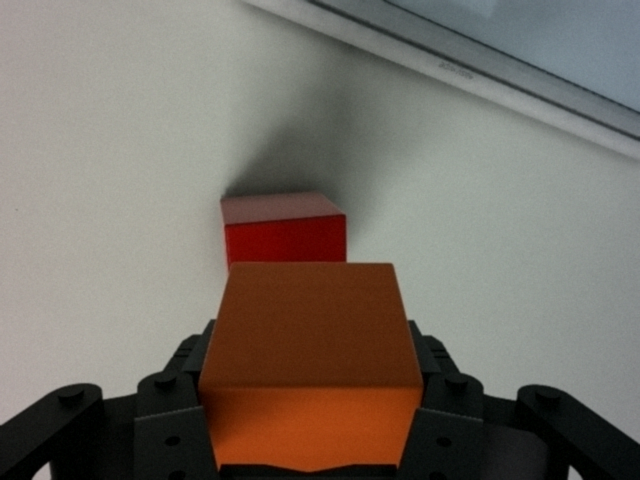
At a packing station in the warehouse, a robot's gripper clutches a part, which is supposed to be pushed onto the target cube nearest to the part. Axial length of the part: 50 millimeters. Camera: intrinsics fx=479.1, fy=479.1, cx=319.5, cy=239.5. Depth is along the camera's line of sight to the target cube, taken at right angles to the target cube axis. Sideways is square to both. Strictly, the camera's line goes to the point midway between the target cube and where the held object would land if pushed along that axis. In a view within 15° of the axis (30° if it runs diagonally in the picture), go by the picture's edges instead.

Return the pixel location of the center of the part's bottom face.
(312, 322)

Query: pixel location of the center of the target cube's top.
(289, 277)

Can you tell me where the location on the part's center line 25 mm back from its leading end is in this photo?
(311, 379)

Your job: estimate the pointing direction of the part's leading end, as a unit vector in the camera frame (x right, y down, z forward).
[-0.01, -0.51, 0.86]

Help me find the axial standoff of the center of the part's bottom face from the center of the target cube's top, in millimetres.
42.6

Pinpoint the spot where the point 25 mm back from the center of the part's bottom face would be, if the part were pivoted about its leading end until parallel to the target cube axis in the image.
(331, 362)

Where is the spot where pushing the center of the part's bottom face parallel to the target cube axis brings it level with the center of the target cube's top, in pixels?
(290, 276)

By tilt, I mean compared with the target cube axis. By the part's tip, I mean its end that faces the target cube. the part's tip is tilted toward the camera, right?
yes

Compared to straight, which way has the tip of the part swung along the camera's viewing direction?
Toward the camera

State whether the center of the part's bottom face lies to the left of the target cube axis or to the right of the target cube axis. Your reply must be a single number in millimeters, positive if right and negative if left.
+0.3
